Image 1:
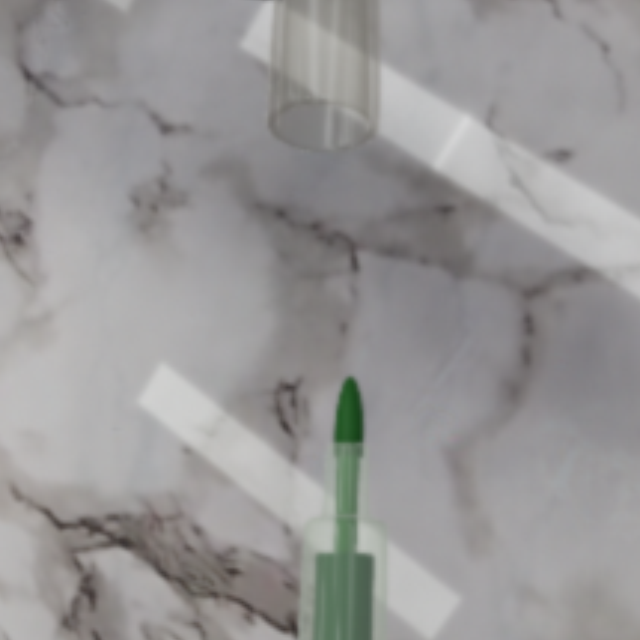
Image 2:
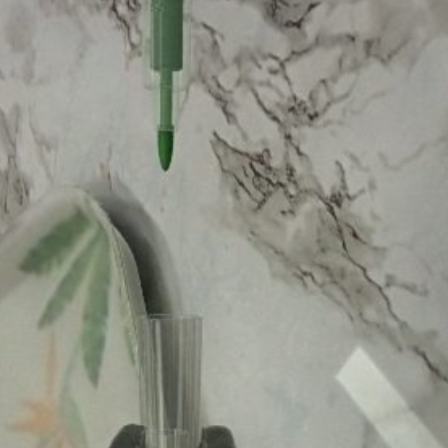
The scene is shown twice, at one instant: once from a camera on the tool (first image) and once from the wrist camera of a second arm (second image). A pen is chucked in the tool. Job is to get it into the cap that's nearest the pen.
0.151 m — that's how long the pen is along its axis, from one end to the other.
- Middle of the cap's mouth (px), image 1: (323, 127)
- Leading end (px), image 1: (350, 376)
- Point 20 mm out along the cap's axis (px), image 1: (317, 340)
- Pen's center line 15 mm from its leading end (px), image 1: (345, 543)
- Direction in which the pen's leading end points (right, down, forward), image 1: [0.03, -0.99, 0.10]
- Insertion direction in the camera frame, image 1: [0.03, -0.99, 0.11]
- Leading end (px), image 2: (165, 171)
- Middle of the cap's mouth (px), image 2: (169, 317)
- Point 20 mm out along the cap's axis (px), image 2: (169, 190)
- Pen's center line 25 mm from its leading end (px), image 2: (166, 9)
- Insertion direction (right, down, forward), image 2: [-0.01, 0.99, 0.13]
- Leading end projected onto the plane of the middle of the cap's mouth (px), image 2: (165, 315)
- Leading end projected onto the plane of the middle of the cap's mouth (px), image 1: (356, 129)

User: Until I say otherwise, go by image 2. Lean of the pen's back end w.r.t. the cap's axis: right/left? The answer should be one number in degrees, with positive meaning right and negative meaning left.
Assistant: 0.7

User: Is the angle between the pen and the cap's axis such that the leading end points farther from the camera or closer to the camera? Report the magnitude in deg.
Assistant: Farther, 0.2°

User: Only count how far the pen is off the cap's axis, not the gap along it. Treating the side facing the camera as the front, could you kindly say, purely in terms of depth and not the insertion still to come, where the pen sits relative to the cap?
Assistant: Behind it

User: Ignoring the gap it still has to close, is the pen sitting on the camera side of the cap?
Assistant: No

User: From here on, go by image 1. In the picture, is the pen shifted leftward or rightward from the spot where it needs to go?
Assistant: It's shifted rightward.

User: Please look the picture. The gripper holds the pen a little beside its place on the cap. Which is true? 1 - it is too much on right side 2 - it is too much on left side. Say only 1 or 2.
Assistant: 1
